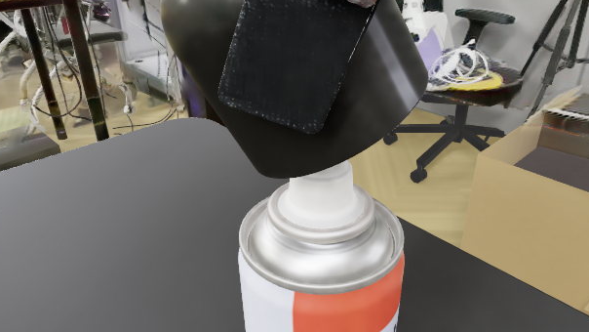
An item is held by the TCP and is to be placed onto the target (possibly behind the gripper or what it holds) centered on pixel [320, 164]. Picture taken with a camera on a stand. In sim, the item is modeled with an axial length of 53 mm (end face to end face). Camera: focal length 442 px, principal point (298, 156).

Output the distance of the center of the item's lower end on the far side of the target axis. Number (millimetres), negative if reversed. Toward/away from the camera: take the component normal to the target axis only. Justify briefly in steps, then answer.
Bottom at (335, 113), target at (320, 164)
Gap along the axis ≈ 15.2 mm
Pushed straight on, it lands at (334, 163)
Its miss has a component of 1.4 px further from the camera
Scale that way ≈ 1.69 px/mm
Offset = 1.4 / 1.69 = 0.8 mm
=> 0.8
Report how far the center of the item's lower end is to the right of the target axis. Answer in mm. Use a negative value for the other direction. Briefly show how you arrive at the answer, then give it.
Bottom at (335, 113), target at (320, 164)
Gap along the axis ≈ 15.2 mm
Pushed straight on, it lands at (334, 163)
Its miss has a component of 13.2 px to the right
Scale that way ≈ 3.51 px/mm
Offset = 13.2 / 3.51 = 3.8 mm
=> 3.8
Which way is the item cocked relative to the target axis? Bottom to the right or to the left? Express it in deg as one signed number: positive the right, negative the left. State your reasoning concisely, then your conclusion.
Bottom at (335, 113)
10 mm back along its center line: (317, 83)
If it were straight, that would be at (336, 78)
The difference has a component of 18.4 px to the left
At about 3.86 px/mm, that's 18.4 / 3.86 = 4.8 mm
Its top leans asin(4.8 / 10) = 29° that way, so its bottom points to the right
=> 29
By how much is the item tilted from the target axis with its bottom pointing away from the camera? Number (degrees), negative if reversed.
3
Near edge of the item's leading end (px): (339, 164)
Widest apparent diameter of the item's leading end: 198 px
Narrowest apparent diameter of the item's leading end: 78 px
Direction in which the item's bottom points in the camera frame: [0.50, 0.76, 0.42]
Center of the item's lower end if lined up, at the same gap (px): (321, 114)
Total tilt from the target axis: 29°
